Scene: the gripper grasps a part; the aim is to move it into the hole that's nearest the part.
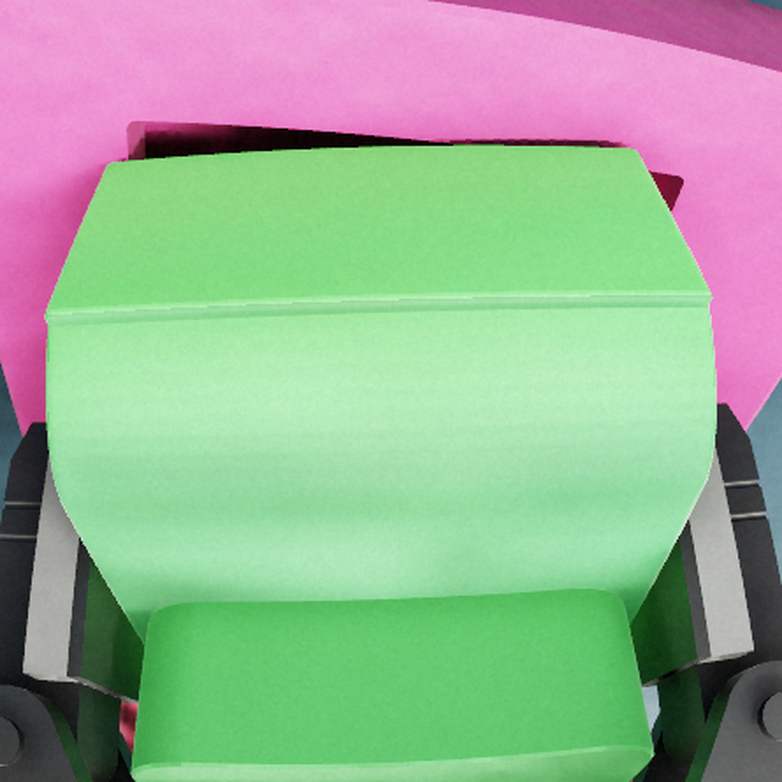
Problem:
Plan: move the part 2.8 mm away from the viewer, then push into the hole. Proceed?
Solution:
Not yet. Turn the part 9° clockwise, as seen from its back end. Then make that move, and slide it straight in.
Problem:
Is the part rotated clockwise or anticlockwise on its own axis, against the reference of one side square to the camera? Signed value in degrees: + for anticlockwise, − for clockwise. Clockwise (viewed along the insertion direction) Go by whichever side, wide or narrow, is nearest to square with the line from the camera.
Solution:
-1
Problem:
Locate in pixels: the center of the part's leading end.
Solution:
(376, 344)
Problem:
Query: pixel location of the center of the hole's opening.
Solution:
(381, 349)
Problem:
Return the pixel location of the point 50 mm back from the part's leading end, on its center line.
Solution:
(391, 697)
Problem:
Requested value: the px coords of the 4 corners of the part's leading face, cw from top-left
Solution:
(104, 163), (640, 148), (562, 471), (195, 483)
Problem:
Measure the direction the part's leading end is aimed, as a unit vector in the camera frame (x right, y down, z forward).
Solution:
[-0.03, -0.74, 0.68]
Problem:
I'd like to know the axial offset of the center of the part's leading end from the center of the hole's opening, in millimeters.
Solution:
1.8 mm
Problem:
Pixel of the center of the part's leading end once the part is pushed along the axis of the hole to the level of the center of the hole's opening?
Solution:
(376, 335)
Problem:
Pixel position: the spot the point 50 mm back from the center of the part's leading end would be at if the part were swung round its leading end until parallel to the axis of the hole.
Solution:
(402, 697)
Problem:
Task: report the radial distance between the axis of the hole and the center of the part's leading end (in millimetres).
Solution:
2.9 mm
